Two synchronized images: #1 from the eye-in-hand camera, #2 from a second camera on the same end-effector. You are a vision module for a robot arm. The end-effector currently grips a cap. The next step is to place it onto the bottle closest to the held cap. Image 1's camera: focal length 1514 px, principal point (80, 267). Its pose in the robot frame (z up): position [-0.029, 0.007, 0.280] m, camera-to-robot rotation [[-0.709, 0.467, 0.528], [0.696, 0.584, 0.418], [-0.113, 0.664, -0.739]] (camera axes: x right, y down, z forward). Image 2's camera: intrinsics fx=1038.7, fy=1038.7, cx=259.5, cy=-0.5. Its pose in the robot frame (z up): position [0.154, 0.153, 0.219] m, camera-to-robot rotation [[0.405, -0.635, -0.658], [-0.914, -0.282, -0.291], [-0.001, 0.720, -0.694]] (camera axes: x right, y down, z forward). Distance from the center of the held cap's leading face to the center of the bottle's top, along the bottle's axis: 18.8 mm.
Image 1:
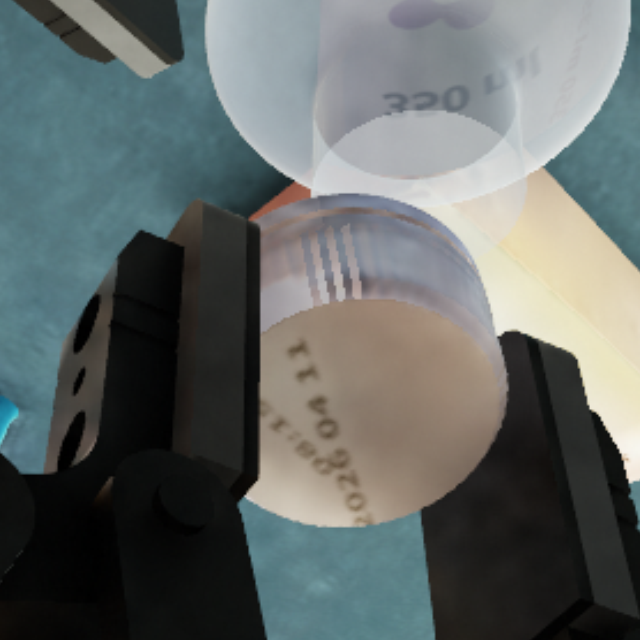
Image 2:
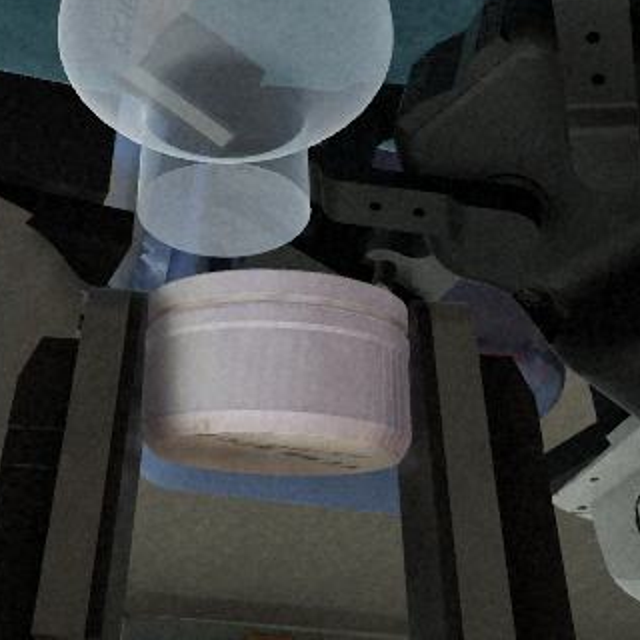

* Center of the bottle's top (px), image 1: (417, 195)
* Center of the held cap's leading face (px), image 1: (335, 320)
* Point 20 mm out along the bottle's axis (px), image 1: (426, 310)
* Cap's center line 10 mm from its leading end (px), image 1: (348, 373)
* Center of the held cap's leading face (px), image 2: (277, 309)
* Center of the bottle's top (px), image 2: (223, 212)
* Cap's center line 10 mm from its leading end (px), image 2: (274, 392)
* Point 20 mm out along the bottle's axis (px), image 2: (219, 344)
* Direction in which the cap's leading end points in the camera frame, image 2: [0.04, -0.84, 0.54]
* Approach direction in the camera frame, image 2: [0.00, -0.72, 0.69]
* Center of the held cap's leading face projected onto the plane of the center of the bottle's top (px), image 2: (275, 185)
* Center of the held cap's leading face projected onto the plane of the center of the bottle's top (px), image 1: (333, 213)
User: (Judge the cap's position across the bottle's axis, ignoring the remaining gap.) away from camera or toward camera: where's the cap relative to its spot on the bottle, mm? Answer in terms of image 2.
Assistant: toward camera, 7.0 mm
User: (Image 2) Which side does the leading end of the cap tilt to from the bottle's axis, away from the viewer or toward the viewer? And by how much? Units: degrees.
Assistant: 11 degrees toward
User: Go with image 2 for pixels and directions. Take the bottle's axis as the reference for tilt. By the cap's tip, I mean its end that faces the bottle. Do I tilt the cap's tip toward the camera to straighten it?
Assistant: No.
